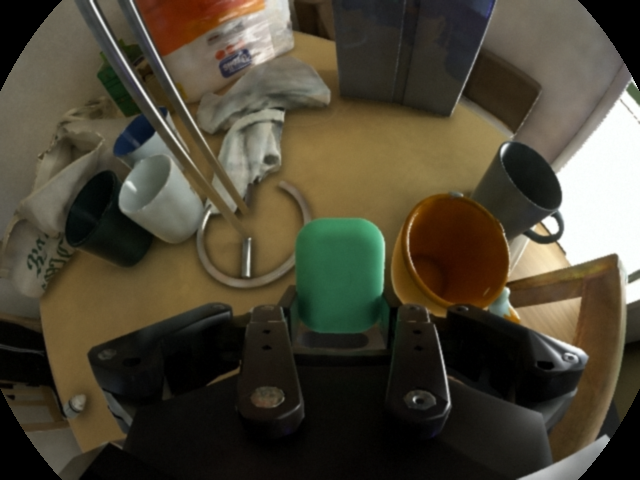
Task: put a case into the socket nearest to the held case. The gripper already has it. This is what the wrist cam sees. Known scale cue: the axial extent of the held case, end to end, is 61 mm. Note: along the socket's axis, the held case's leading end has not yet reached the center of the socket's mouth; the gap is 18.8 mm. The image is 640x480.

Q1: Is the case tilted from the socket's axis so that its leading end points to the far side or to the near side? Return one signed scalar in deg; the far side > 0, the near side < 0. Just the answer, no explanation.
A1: 3
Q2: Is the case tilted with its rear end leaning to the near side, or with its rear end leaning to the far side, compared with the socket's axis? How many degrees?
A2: near side, 3°
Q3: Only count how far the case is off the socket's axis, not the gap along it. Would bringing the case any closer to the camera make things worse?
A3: Yes
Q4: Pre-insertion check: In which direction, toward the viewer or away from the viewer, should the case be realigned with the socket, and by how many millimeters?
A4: Away from the viewer, 26 mm
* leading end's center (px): (338, 330)
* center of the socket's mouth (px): (332, 339)
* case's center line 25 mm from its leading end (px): (339, 287)
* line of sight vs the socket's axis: 63°
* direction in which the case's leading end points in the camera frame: [0.01, 0.99, 0.11]
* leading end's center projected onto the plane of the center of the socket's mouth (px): (337, 359)
